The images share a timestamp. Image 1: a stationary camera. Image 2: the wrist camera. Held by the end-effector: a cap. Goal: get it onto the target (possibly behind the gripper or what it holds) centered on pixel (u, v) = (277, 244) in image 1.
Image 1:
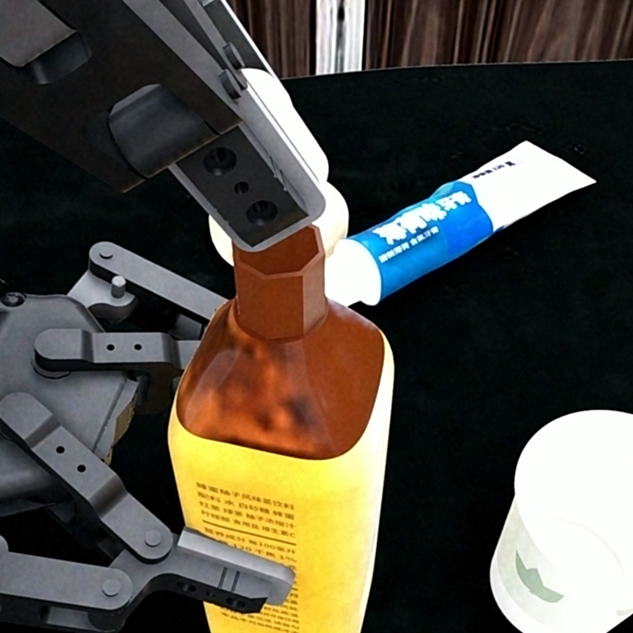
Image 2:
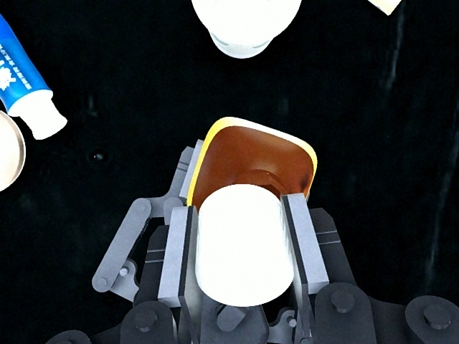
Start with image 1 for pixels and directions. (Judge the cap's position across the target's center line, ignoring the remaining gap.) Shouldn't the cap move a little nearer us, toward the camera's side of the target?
Yes
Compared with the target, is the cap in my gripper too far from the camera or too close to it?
It's too far from the camera.
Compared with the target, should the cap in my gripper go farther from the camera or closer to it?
It should go closer to the camera.
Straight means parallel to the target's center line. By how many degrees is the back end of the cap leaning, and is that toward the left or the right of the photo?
27°, toward the left.
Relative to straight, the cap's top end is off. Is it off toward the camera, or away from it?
toward
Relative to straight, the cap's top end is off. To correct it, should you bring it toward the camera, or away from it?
away
